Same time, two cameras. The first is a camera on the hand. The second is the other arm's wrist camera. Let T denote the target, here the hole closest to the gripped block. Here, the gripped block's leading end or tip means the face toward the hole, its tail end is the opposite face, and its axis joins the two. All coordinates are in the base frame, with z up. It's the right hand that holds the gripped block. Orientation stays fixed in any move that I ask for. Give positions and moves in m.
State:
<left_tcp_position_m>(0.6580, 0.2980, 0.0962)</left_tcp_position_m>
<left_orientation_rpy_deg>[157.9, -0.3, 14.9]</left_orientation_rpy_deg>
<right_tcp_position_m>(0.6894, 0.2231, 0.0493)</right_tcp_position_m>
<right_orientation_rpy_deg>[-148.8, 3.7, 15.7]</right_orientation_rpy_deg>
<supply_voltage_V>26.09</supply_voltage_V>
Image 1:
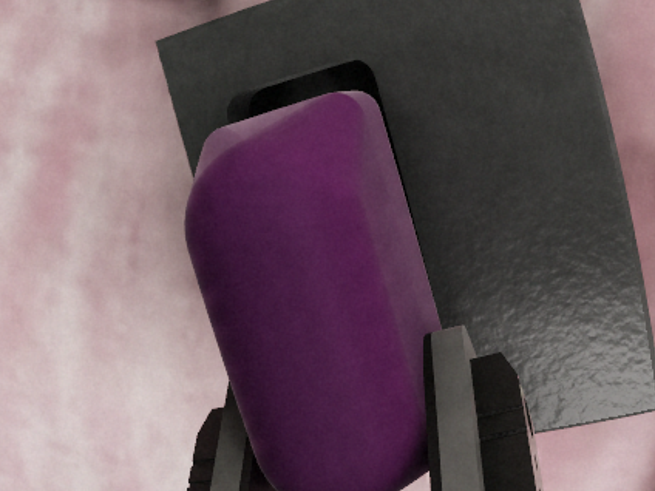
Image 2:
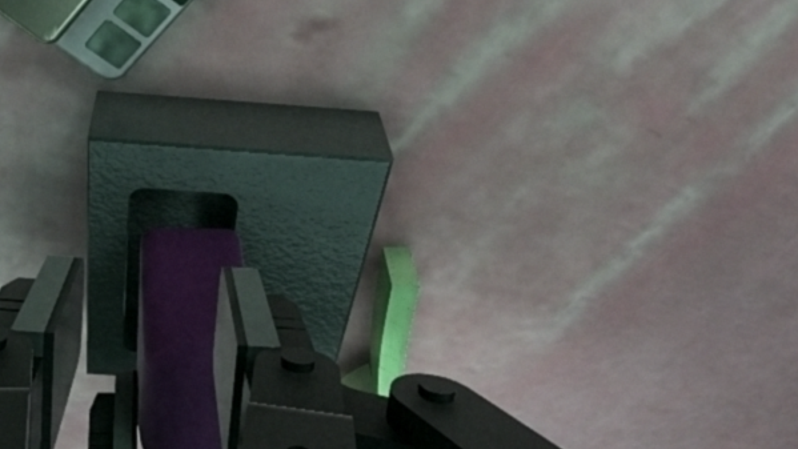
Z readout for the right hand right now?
0.0493
